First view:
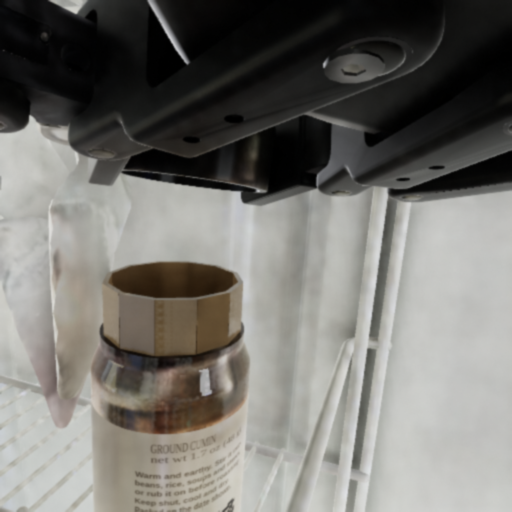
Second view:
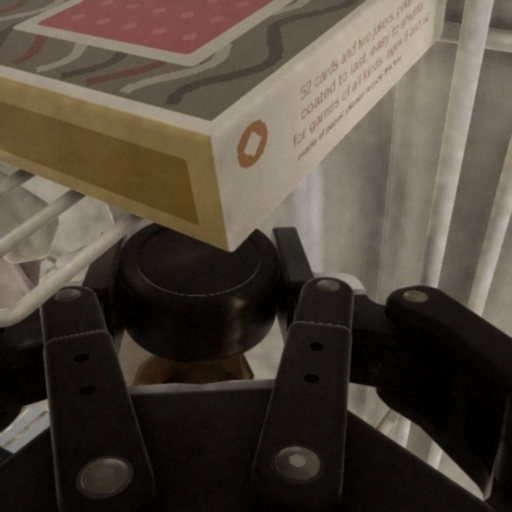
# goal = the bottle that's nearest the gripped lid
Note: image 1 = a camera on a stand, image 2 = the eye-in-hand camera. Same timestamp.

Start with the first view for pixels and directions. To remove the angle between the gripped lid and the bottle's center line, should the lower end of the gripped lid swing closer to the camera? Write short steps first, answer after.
If it were straight, the gripped lid would be seen about 86° from end-on
It's seen about 93° from end-on
Its back end leans 93 - 86 = 7° farther from the camera, so its lower end points closer to the camera
So: No
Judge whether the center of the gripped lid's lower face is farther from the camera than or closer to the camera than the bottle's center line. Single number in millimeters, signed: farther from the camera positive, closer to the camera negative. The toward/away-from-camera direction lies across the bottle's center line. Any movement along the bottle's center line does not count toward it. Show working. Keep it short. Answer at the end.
The first view: lower end at (191, 182), bottle at (174, 277)
The second view: lower end at (199, 307), bottle at (191, 383)
Let g be the gap along the axis, d the offset away from the first view's camera, and s the offset to the right in the first view
s ≈ 4.2 mm
In the first view it looks 27.4 mm out along the axis: 0.96 g + 0.29 d - 0.01 s = 27.4
In the second view it looks 20.2 mm out along the axis: 0.6 g + 0.71 d - 0.37 s = 20.2
Solving: g = 26.0 mm, d = 8.7 mm
So: 8.7
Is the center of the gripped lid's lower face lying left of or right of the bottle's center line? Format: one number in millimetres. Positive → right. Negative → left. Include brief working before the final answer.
Lower end at (191, 182), bottle at (174, 277)
Gap along the axis ≈ 26.1 mm
Pushed straight on, it lands at (189, 268)
Its miss has a component of 14.4 px right
Scale that way ≈ 3.46 px/mm
Offset = 14.4 / 3.46 = 4.2 mm
So: 4.2
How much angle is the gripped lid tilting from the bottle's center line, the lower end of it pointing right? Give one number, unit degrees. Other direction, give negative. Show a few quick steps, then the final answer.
Lower end at (191, 182)
10 mm back along its center line: (195, 147)
If it were straight, that would be at (192, 146)
The difference has a component of 3.2 px right
At about 3.54 px/mm, that's 3.2 / 3.54 = 0.9 mm
Its back end leans asin(0.9 / 10) = 5° that way, so its lower end points left
So: -5
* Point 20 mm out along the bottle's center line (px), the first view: (175, 206)
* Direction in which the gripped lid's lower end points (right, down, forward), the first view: [-0.13, 0.99, 0.09]
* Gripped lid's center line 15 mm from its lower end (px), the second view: (198, 265)
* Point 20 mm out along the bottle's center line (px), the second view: (181, 342)
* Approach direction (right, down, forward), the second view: [0.08, 0.74, 0.67]
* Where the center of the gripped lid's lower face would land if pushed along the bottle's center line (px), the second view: (211, 362)
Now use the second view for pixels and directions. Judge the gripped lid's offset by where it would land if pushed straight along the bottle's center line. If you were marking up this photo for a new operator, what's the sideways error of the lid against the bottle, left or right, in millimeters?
Right, 7.5 mm
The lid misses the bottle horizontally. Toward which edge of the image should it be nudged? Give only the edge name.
left
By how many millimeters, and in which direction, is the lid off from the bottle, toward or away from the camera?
6.1 mm away from the camera
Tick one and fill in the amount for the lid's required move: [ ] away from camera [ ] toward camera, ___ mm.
Toward camera, 6.1 mm
